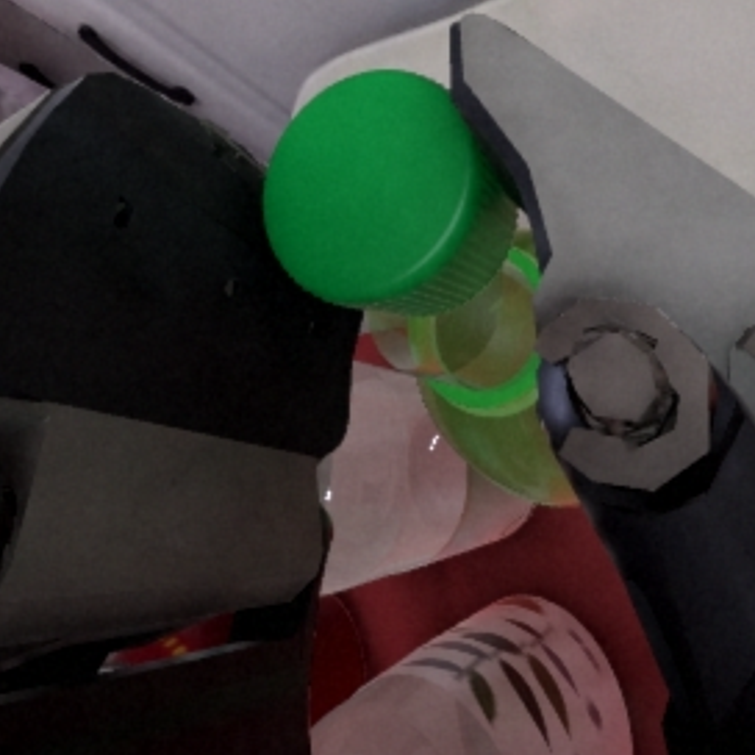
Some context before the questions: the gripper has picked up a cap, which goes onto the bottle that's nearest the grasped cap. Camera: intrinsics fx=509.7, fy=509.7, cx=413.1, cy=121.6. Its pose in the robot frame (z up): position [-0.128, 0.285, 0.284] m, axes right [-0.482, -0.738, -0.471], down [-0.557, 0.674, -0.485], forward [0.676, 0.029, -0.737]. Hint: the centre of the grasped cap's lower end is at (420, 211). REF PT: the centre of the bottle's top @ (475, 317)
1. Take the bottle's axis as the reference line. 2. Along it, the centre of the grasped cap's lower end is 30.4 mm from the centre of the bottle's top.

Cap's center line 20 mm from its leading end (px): (361, 174)
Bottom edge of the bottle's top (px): (481, 408)
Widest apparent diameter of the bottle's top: 169 px
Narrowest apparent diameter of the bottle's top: 148 px
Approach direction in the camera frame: [0.47, 0.48, 0.74]
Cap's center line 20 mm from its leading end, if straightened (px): (348, 155)
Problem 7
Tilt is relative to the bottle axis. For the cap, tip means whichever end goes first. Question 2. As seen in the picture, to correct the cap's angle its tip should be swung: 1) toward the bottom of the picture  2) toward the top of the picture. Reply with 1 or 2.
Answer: 1
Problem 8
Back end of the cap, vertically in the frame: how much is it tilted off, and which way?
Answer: 9°, down
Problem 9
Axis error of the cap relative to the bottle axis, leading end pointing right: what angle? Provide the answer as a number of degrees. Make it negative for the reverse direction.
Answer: -6
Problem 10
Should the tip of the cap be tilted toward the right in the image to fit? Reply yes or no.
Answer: yes
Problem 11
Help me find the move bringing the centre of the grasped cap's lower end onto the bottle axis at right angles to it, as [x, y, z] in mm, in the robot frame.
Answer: [-6.0, 8.5, 0.0]
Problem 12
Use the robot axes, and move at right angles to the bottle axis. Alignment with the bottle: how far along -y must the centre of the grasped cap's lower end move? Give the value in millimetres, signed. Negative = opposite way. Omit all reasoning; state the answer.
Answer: -8.5
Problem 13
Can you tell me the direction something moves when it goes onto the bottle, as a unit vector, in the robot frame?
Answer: [0.00, 0.00, -1.00]
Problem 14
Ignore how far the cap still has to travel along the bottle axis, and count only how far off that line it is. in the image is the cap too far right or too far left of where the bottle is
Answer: too far right
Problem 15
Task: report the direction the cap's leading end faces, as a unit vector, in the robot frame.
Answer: [0.18, 0.00, -0.98]
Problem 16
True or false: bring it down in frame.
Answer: True
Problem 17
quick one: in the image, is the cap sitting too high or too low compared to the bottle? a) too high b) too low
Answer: a
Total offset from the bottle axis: 10.4 mm
